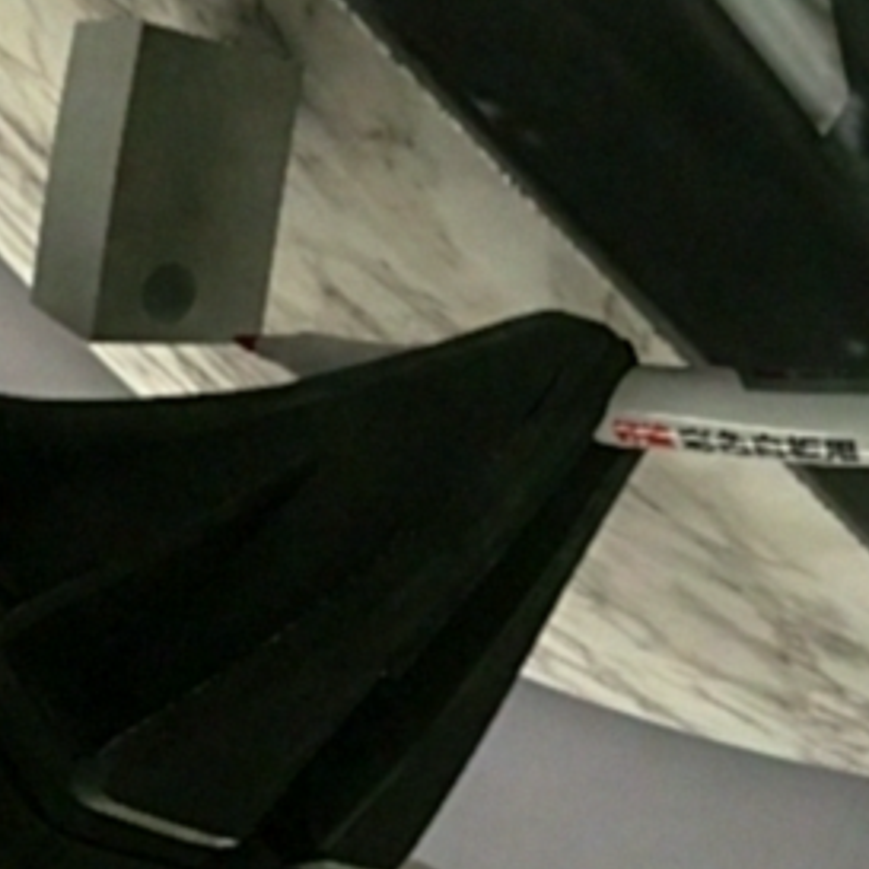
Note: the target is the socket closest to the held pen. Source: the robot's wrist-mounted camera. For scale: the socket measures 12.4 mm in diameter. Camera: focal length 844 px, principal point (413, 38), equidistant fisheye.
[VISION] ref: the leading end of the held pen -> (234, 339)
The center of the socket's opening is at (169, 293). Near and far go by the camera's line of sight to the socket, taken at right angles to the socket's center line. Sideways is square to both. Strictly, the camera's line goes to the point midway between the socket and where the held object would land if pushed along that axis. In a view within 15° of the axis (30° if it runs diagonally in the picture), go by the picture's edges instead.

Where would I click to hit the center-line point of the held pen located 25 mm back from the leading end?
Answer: (348, 363)

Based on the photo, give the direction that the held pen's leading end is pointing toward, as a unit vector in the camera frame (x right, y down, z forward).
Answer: [-0.83, 0.08, 0.56]

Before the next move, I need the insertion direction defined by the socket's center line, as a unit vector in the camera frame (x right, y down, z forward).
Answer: [-0.73, 0.00, 0.68]

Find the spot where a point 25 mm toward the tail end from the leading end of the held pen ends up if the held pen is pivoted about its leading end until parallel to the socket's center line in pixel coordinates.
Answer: (332, 383)

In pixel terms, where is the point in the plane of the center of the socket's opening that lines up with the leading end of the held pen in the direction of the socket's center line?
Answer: (165, 306)

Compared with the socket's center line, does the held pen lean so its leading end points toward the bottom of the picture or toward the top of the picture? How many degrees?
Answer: 9° down

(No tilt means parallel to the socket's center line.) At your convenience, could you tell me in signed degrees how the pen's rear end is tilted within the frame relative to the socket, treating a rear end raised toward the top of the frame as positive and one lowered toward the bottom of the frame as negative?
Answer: +9°

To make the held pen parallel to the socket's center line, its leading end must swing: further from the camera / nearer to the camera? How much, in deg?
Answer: 5° further

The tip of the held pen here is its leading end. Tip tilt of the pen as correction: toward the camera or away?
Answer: As correction, the tip should be tilted 5° away from the camera.

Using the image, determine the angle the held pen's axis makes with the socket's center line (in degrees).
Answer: 10
